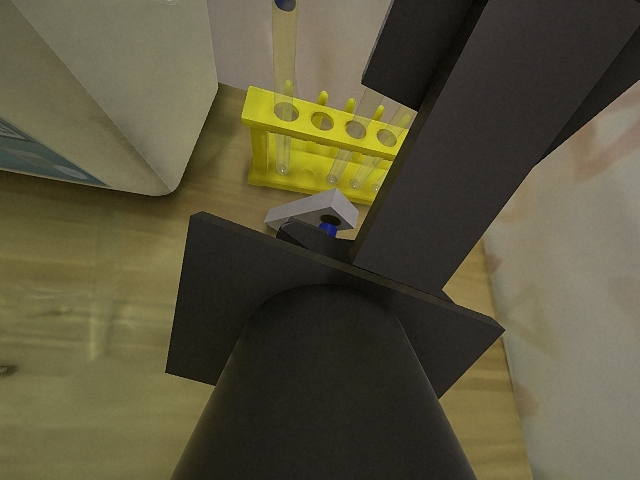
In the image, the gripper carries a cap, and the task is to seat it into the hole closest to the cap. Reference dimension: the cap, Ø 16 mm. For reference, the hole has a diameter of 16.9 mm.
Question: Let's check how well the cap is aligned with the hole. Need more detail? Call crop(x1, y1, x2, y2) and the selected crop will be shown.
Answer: crop(280, 170, 380, 270)
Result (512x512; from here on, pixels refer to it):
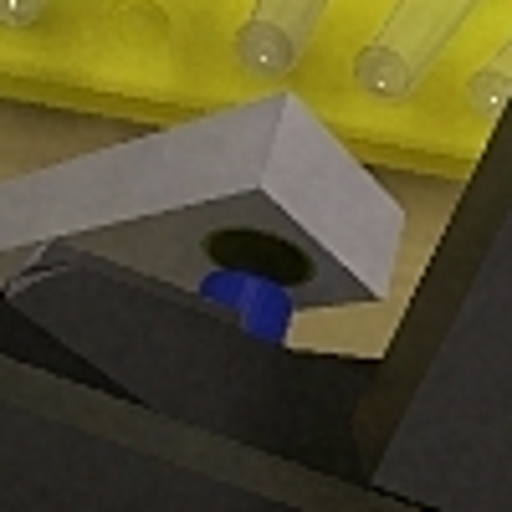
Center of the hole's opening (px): [258, 258]
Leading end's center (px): [247, 291]
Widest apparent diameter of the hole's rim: 105 px
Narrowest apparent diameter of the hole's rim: 50 px
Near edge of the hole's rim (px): [265, 233]
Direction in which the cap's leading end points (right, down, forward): [0.27, -0.92, 0.28]
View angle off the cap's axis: 69 degrees
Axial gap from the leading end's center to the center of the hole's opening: 4.0 mm
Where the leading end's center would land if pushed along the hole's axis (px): [254, 270]
